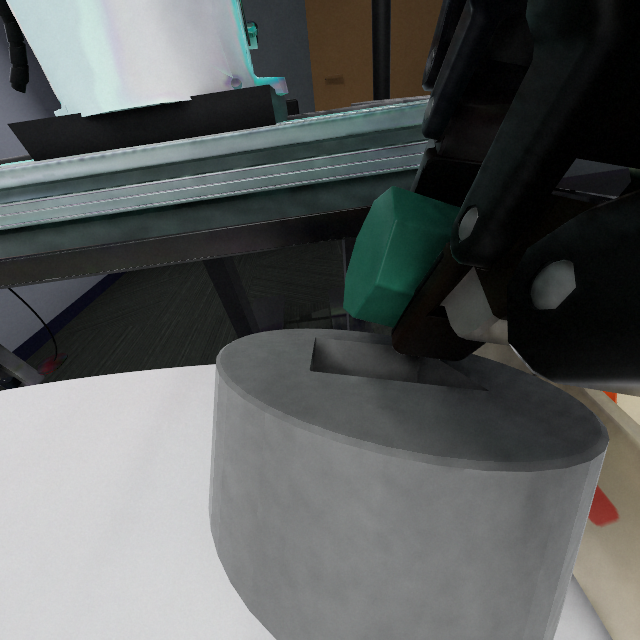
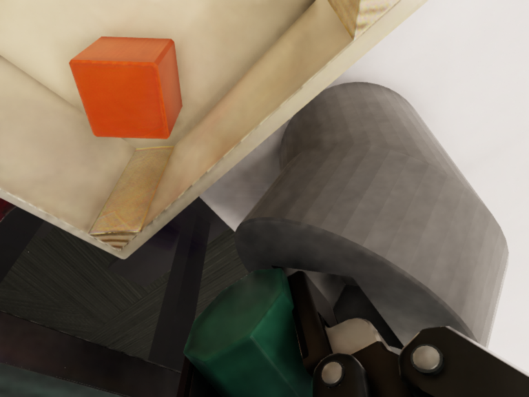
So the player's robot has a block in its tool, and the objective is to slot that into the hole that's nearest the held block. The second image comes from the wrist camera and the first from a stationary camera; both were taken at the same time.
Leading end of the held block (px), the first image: (403, 327)
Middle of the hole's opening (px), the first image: (380, 357)
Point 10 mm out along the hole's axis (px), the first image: (384, 325)
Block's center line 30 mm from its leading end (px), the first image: (434, 235)
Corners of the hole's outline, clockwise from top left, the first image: (315, 337), (423, 349), (489, 391), (307, 371)
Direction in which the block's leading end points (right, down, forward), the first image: [-0.26, 0.95, 0.18]
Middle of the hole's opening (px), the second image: (335, 305)
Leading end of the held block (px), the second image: (297, 309)
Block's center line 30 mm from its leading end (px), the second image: (246, 382)
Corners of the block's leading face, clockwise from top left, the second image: (252, 268), (283, 267), (345, 352), (309, 344)
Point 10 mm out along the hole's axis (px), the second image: (322, 329)
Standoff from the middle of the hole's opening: 9 mm
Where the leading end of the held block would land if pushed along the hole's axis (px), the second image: (309, 289)
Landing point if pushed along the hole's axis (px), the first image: (399, 354)

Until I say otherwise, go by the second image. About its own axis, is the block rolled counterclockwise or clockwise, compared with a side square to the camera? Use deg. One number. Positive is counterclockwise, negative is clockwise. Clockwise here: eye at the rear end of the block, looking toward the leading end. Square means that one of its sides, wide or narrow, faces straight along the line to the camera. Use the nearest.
-34

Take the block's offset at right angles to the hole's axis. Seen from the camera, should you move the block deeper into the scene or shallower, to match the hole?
Deeper

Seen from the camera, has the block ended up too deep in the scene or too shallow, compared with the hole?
Too shallow

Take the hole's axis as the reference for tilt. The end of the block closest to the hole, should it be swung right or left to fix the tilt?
It should be swung left.

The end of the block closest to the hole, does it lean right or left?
It leans right.

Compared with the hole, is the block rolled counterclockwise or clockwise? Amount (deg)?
Counterclockwise, 7 degrees

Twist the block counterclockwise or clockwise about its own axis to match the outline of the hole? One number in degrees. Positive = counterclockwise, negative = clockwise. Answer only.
-7

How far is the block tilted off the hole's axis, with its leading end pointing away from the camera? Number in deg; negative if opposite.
9

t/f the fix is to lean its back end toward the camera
false
